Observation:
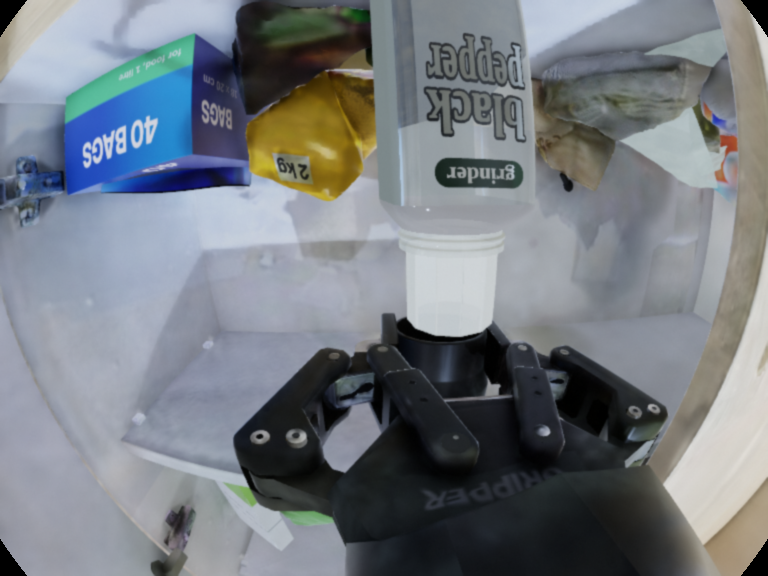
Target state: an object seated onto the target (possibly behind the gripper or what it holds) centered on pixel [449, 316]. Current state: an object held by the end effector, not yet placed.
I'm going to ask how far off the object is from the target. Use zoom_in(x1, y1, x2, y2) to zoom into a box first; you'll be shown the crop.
zoom_in(310, 250, 500, 440)
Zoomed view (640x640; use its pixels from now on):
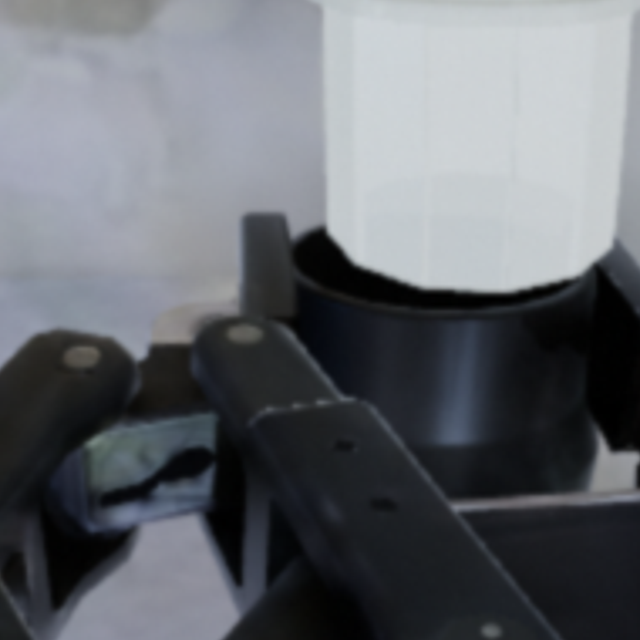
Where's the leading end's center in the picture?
(437, 255)
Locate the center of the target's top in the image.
(471, 223)
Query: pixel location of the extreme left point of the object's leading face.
(279, 247)
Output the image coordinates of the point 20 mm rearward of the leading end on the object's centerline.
(430, 378)
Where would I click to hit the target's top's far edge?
(471, 168)
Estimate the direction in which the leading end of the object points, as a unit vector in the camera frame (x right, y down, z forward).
[-0.01, -0.98, -0.21]
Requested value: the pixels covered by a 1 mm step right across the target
6.9
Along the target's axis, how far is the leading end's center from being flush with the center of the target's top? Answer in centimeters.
0.55 cm
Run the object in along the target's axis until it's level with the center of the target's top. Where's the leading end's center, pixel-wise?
(438, 221)
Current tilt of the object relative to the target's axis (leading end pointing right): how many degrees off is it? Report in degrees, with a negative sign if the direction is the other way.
0
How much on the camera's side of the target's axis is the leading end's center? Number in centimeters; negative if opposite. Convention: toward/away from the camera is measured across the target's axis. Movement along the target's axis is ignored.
-0.03
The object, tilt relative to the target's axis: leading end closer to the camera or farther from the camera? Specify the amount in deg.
8 degrees farther
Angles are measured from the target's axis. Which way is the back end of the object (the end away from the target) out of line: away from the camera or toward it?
Toward it
